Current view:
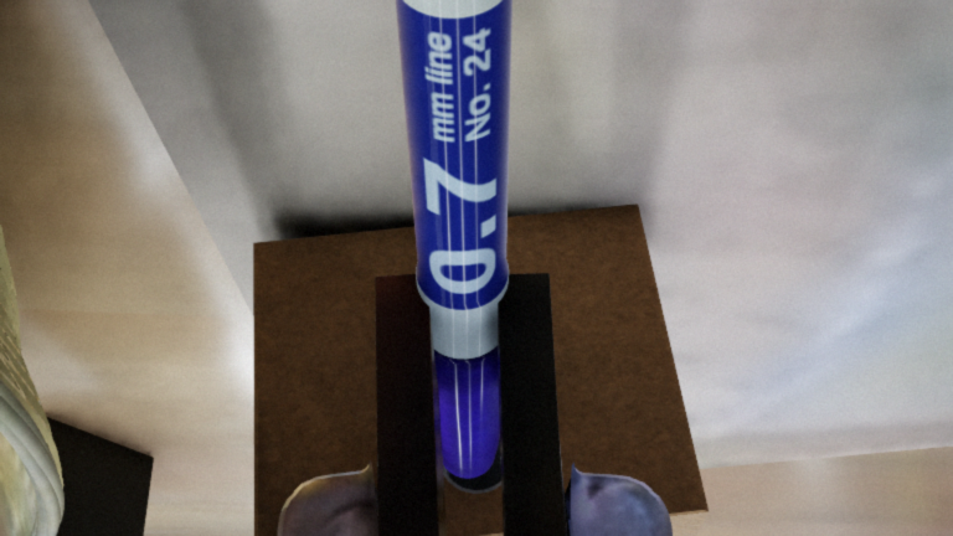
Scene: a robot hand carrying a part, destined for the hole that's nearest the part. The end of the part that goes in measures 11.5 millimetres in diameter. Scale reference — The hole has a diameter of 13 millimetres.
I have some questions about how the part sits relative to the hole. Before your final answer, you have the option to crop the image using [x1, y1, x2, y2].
[320, 236, 620, 536]
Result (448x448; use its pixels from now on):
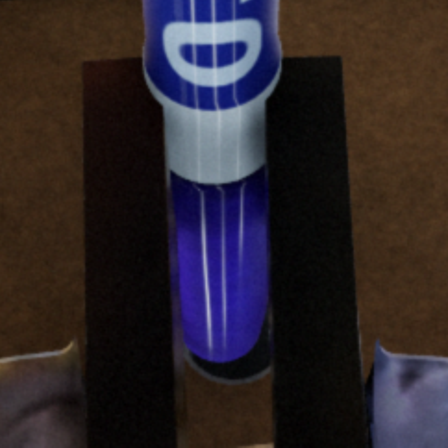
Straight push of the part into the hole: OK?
No. Swing the part's rear end 3 degrees toward the viewer, pivoting on its leading end. Shift the part 2 mm to the right and 6 mm away from the viewer. Then push it straight in.
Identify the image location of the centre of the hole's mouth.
[233, 329]
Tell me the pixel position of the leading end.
[220, 323]
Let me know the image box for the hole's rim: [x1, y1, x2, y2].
[182, 282, 285, 379]
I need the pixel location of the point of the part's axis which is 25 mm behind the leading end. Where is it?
[217, 222]
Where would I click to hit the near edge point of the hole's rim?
[236, 379]
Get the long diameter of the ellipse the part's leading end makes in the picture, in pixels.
84
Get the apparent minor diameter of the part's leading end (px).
77
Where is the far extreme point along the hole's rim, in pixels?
[231, 281]
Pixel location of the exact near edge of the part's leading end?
[222, 363]
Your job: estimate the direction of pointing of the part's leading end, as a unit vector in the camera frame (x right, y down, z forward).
[0.01, 0.56, 0.83]
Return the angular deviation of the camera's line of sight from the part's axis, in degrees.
24
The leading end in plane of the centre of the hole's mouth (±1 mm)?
no
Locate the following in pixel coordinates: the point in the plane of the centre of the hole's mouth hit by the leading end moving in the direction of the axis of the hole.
[223, 375]
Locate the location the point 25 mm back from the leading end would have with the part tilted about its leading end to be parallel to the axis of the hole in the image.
[214, 233]
